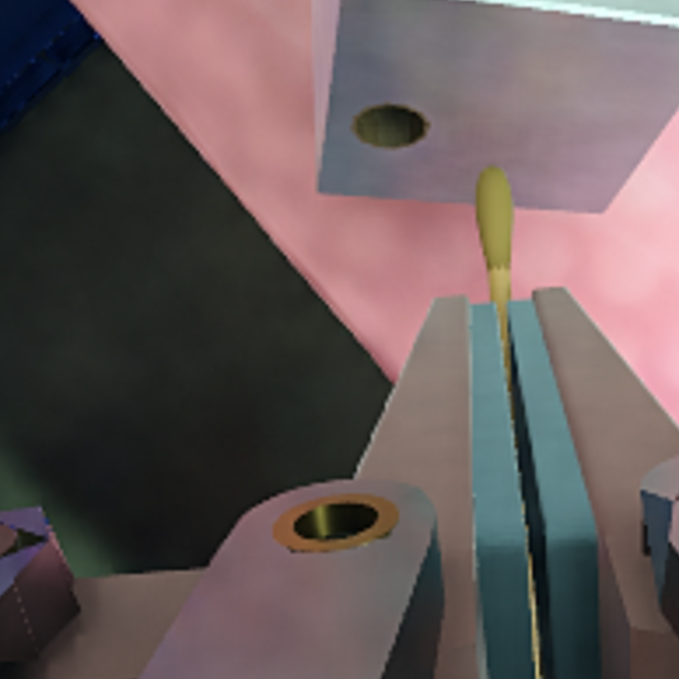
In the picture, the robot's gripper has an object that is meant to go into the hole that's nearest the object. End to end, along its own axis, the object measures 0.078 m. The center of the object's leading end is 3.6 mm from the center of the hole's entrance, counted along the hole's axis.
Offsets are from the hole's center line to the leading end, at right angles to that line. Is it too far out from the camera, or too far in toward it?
Too far out from the camera, 3.9 mm.
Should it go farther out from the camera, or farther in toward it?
Farther in toward the camera, 3.9 mm.
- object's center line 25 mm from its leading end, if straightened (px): (503, 356)
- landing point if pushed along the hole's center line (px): (489, 141)
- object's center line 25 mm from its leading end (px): (505, 363)
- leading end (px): (491, 167)
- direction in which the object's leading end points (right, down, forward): [-0.07, -0.99, 0.07]
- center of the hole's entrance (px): (390, 127)
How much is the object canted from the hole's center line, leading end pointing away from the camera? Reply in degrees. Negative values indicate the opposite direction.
-7
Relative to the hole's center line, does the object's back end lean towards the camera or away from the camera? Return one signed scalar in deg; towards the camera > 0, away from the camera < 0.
-7
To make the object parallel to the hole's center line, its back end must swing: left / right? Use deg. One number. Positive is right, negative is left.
-1
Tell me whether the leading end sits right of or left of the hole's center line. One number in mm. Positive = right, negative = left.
+12.2
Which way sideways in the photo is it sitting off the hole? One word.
right
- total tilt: 7 degrees
